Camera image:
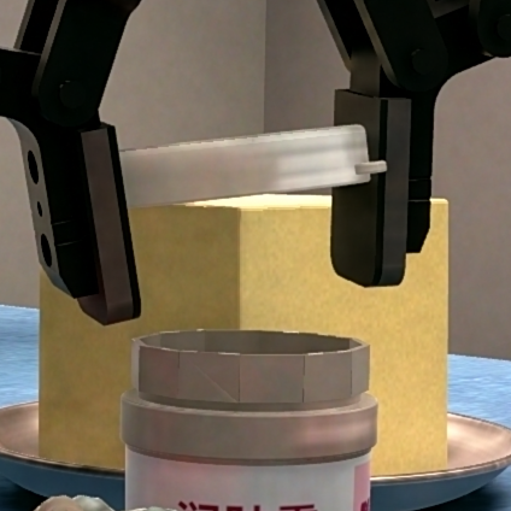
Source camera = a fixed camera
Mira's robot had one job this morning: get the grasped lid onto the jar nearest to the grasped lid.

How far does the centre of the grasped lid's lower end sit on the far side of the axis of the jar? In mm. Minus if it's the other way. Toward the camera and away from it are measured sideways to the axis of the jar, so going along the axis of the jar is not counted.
-1.1
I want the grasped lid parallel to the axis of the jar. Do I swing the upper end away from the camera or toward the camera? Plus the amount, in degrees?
toward, 1°
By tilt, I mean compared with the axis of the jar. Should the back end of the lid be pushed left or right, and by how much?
Right, 7°
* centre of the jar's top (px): (249, 341)
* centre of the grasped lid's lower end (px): (235, 195)
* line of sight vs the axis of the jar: 84°
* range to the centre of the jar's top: 40.3 cm
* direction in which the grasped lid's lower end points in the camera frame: [0.11, 0.99, 0.03]
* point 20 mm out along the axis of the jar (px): (251, 238)
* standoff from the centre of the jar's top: 28.4 mm
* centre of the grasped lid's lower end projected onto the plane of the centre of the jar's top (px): (232, 341)
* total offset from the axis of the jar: 3.4 mm
